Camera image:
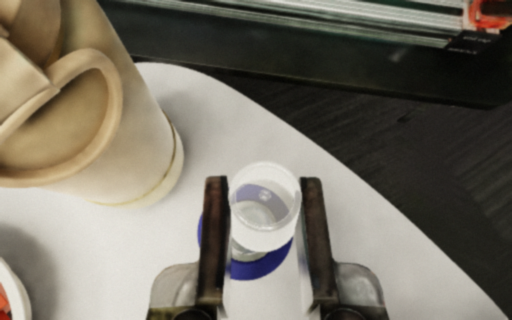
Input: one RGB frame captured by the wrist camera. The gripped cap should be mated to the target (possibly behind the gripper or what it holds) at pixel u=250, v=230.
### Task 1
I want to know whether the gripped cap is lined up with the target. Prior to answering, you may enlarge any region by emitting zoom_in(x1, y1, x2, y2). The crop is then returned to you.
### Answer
zoom_in(200, 140, 340, 280)
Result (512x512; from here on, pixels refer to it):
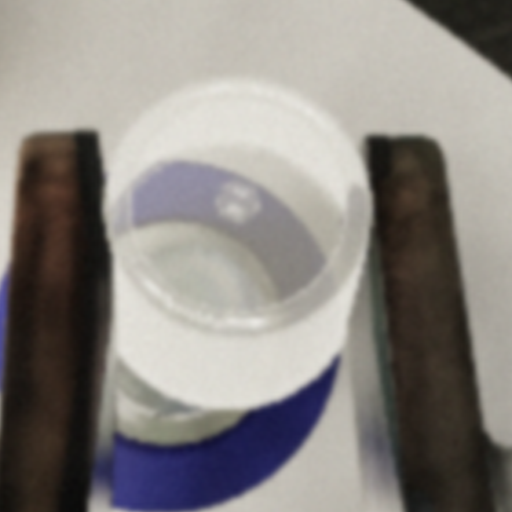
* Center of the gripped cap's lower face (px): [226, 271]
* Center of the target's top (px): [183, 329]
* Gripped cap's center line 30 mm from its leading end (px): [236, 208]
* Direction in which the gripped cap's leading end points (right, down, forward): [-0.01, 0.32, 0.95]
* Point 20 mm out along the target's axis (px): [193, 328]
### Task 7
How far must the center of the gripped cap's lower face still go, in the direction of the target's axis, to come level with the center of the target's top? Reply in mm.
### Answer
Hard to tell when looking along the axis: about 0 to 6 mm. A look from the side would help.
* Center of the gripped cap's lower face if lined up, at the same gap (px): [184, 329]
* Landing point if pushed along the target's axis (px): [224, 273]
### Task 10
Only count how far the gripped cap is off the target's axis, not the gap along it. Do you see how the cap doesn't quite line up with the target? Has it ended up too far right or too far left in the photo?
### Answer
It's ended up too far right.
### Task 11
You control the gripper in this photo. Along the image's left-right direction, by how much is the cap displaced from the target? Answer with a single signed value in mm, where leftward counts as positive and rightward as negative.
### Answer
-4.3 mm
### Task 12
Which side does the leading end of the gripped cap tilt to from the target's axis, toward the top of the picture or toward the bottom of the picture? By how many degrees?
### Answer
Down, 6.4°
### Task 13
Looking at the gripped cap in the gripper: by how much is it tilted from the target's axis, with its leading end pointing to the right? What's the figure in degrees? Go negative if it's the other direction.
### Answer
+3.0
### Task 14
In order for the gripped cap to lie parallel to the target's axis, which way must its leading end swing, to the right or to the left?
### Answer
Left
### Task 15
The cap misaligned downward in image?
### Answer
No
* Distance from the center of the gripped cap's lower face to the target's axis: 7.3 mm
